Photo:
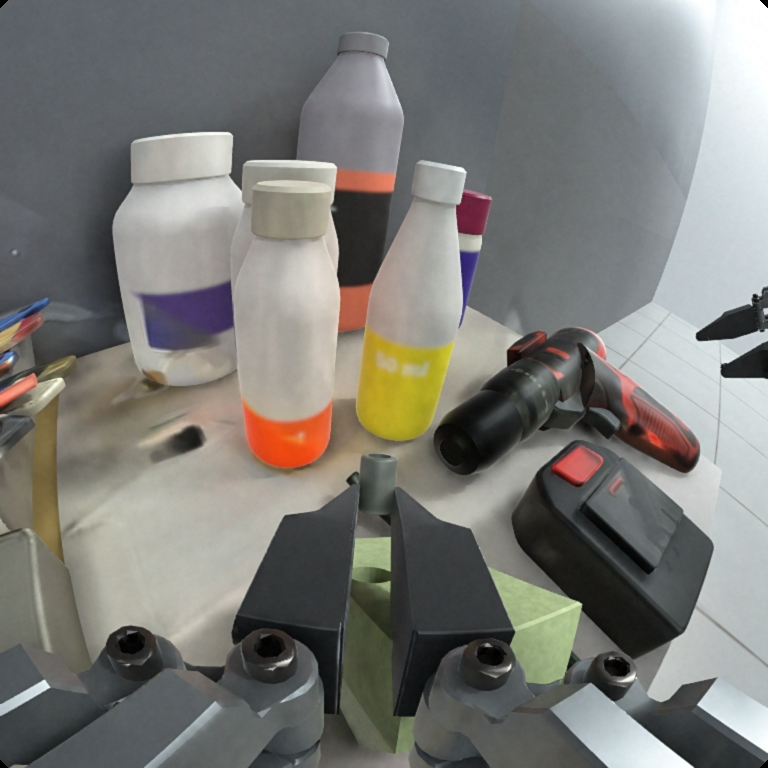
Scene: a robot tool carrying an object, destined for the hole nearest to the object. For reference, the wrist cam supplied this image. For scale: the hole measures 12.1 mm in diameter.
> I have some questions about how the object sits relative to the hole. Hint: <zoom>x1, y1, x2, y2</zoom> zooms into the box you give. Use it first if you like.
<zoom>260, 410, 460, 610</zoom>
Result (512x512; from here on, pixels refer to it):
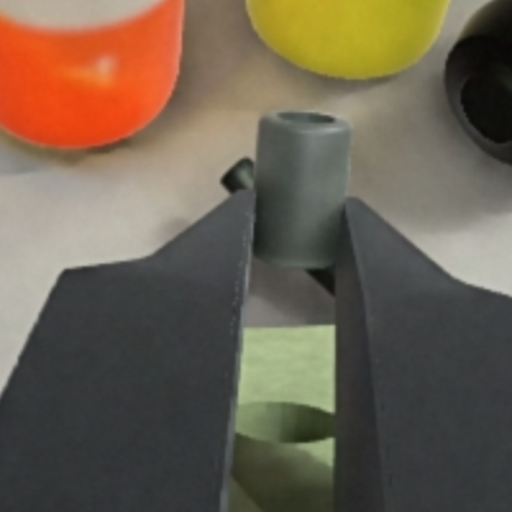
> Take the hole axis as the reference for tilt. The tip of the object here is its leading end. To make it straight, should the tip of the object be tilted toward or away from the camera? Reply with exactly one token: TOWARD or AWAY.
TOWARD
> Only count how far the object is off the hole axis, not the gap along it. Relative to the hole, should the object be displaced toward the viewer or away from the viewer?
Toward the viewer
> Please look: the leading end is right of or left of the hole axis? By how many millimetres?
left, 0.2 mm
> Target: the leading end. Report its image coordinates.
[293, 255]
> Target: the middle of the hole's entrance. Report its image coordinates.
[282, 421]
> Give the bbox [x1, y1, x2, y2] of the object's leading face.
[247, 240, 340, 271]
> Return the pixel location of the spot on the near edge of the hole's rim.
[281, 443]
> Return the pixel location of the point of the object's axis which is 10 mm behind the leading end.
[302, 162]
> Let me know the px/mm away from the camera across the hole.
3.4
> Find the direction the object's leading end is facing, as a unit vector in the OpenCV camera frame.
[-0.09, 1.00, -0.01]
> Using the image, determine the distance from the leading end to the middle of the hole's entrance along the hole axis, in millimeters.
16.5 mm
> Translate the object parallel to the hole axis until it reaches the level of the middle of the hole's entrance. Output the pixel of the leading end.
[282, 404]
